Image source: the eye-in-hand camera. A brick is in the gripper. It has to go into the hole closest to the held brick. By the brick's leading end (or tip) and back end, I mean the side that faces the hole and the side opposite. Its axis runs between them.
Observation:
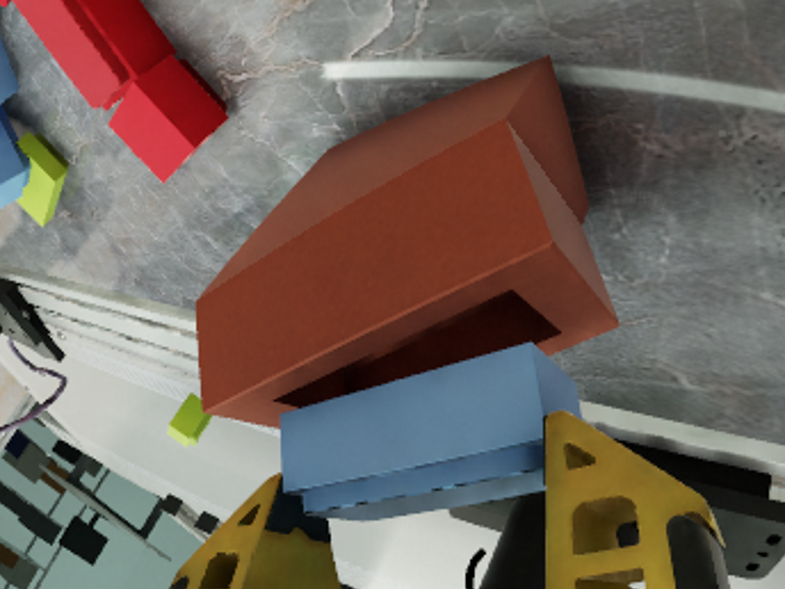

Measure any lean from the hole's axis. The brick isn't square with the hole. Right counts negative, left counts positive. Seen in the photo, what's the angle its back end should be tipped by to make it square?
-7°
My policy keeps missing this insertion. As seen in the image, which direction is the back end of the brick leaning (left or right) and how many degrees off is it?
Left, 7 degrees
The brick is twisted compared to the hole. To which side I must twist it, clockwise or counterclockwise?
Counterclockwise
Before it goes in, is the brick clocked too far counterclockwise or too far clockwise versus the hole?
clockwise
